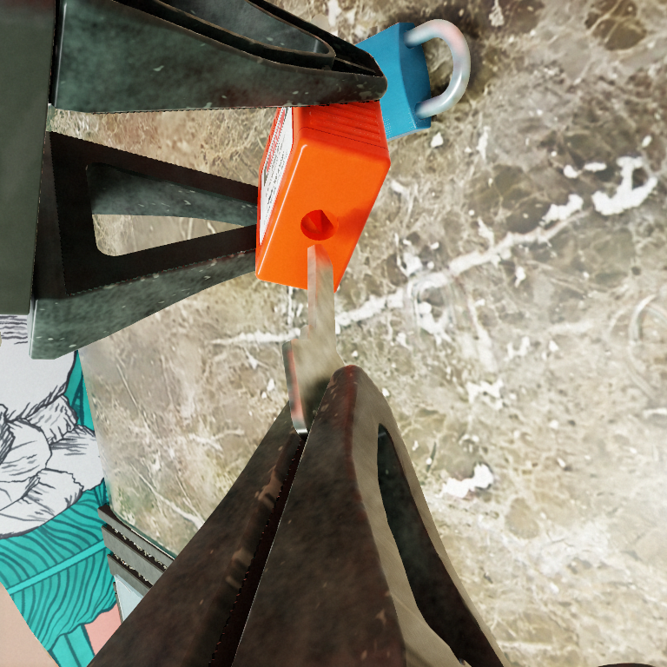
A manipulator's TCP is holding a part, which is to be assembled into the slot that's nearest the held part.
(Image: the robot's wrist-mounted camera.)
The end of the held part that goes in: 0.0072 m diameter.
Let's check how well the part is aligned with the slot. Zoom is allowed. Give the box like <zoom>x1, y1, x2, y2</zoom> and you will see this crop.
<zoom>220, 140, 430, 350</zoom>
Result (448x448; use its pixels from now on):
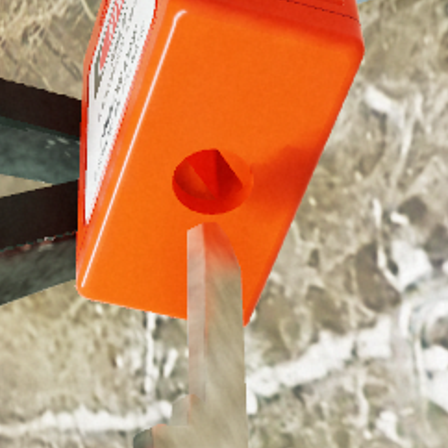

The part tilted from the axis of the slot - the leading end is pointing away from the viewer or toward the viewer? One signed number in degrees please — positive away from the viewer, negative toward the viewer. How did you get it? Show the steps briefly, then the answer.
If it were straight, the part would be seen about 38° from end-on
It's seen about 38° from end-on
Its rear end leans 38 - 38 = 0°
Answer: 0

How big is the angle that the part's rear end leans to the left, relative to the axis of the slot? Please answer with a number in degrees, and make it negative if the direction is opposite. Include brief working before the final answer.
Leading end at (213, 233)
30 mm back along its center line: (218, 441)
If it were straight, that would be at (226, 442)
The difference has a component of 7.7 px to the left
At about 11.21 px/mm, that's 7.7 / 11.21 = 0.7 mm
Its rear end leans asin(0.7 / 30) = 1° that way, so its leading end points to the right
Answer: 1

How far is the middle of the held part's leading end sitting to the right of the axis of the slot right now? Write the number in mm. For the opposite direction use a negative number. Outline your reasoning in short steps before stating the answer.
Leading end at (213, 233), slot at (212, 182)
Gap along the axis ≈ 4.8 mm
Pushed straight in, it lands at (212, 204)
Its miss has a component of 2.0 px to the left
Scale that way ≈ 9.66 px/mm
Offset = 2.0 / 9.66 = 0.2 mm
Answer: -0.2

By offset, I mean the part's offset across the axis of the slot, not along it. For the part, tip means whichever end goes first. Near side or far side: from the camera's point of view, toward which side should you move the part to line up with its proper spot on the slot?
Near side

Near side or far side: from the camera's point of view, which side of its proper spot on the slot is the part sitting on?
Far side

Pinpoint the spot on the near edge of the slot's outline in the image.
(210, 148)

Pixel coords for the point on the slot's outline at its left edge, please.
(171, 184)
